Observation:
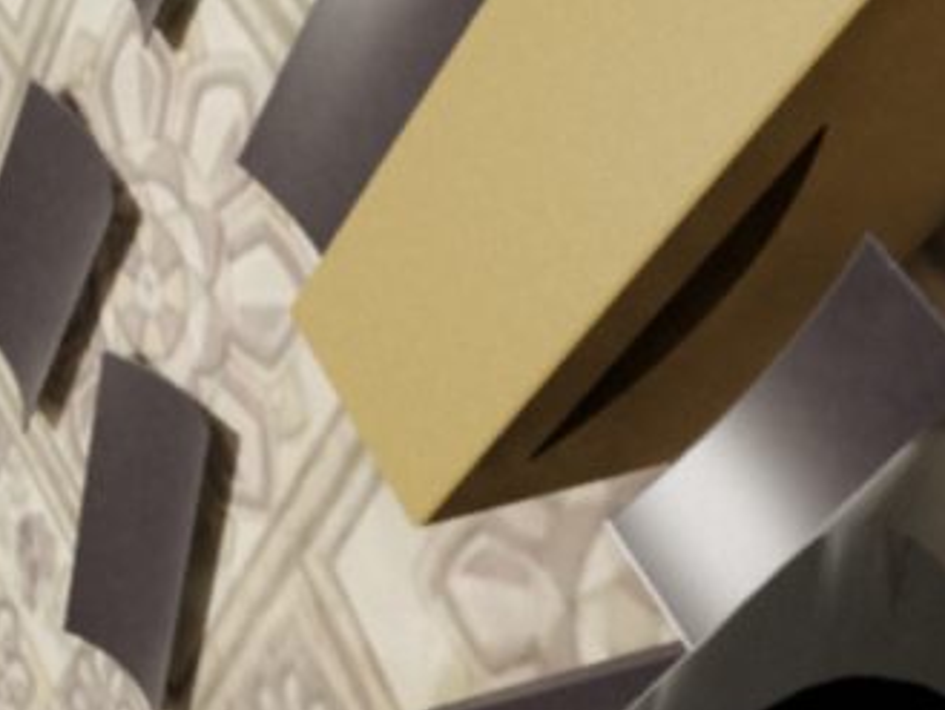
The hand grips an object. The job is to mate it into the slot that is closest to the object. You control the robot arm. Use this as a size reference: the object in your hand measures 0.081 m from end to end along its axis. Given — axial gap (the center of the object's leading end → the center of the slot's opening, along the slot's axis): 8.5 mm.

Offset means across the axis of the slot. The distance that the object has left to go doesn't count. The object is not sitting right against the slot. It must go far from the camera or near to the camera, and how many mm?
Near to the camera, by 6.4 mm.

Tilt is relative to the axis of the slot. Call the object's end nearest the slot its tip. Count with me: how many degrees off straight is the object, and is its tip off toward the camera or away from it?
2 degrees, away from the camera.

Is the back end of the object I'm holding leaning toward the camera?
Yes.

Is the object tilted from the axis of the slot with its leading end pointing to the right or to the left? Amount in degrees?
left, 1 degree

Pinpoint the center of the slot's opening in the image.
[687, 309]

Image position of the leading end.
[738, 387]

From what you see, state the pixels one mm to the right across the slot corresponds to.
9.3

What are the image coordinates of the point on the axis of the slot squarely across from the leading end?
[731, 370]

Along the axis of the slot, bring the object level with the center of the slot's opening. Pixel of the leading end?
[696, 328]
